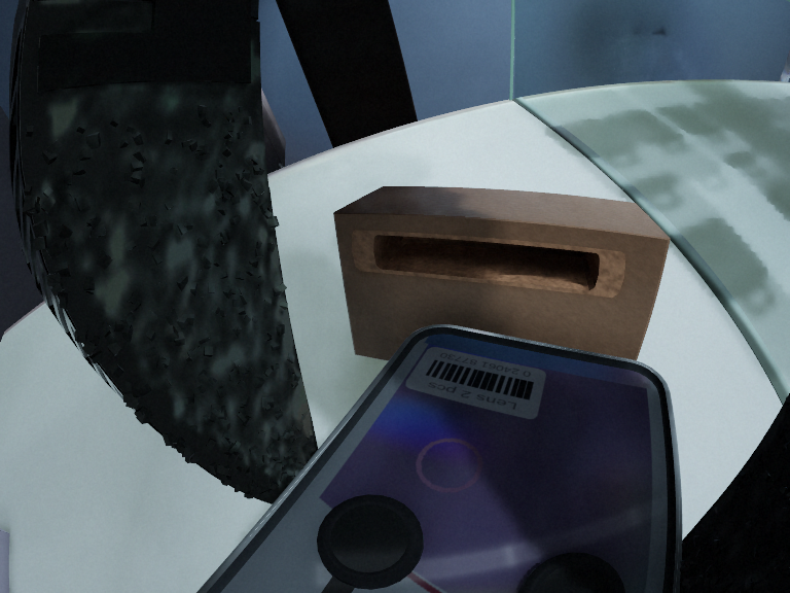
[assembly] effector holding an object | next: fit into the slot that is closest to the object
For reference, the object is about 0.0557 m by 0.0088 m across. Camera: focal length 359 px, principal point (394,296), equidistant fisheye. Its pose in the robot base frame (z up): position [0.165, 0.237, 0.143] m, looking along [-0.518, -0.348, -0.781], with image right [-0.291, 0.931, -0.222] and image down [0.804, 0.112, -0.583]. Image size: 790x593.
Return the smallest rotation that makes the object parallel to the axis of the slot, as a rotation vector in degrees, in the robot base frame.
[-3, -1, 5]
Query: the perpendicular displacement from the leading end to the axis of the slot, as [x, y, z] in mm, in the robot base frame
[-5.8, -16.0, 11.8]
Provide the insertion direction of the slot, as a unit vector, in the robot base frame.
[-0.90, 0.00, -0.44]
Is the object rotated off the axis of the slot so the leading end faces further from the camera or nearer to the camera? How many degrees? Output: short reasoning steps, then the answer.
If it were straight, the object would be seen about 37° from end-on
It's seen about 38° from end-on
Its rear end leans 38 - 37 = 1° further from the camera, so its leading end points nearer to the camera
So: 1° nearer
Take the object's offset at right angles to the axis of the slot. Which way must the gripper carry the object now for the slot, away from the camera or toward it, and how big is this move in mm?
Toward the camera, 12.0 mm.
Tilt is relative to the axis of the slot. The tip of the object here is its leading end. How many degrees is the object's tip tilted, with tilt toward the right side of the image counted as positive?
6°
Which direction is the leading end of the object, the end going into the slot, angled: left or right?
right
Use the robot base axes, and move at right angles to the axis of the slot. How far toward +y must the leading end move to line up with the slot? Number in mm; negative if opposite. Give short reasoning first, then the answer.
Move to the right ≈ -16.9 mm, along [0.03, 1.00, -0.06]
Move further from the camera ≈ -12.0 mm, along [0.44, -0.07, -0.90]
y: -16.9 × 1.0 + -12.0 × -0.07 = -16.1 mm
So: -16.1
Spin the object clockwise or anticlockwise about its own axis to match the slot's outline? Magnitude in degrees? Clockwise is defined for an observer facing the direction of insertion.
1° anticlockwise
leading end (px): (540,355)
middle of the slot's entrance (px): (482,260)
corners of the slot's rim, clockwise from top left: (372,234), (602,253), (595,291), (375,268)
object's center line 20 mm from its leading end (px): (522,425)
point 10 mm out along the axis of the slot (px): (475,278)
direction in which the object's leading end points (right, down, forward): [0.45, -0.46, 0.76]
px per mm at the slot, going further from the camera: 3.9
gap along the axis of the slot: 16.4 mm
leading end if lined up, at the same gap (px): (469,292)
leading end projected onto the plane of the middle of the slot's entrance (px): (542,316)
